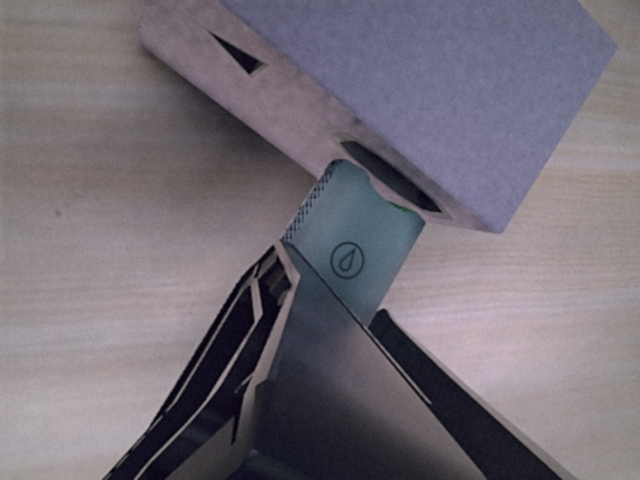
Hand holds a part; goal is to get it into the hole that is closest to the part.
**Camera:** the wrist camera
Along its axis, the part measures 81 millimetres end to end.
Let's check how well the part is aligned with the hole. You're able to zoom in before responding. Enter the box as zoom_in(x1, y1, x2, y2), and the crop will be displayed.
zoom_in(300, 120, 500, 320)
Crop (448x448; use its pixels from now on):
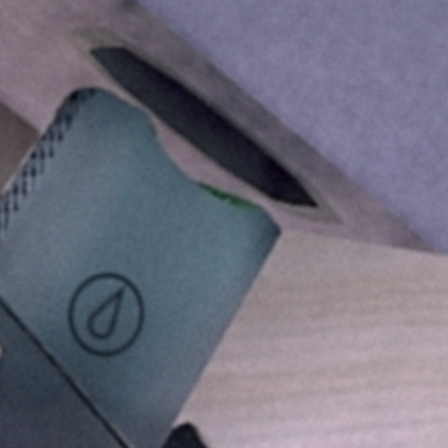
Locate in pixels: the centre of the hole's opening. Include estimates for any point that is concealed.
(204,129)
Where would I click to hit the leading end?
(175,163)
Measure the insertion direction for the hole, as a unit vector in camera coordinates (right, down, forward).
[0.55, -0.83, 0.09]
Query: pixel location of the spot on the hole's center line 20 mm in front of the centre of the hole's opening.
(88,307)
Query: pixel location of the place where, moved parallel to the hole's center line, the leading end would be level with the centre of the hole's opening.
(196,130)
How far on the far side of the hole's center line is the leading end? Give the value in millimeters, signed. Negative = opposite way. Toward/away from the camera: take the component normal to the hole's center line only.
1.7
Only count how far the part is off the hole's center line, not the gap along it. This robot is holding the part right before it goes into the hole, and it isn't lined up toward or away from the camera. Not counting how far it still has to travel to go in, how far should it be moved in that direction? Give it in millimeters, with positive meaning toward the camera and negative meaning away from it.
+1.7 mm
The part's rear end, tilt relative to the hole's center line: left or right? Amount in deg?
Right, 1.9°
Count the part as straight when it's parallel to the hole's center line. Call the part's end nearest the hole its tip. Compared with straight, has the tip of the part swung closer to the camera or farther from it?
farther
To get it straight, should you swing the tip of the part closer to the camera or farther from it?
closer
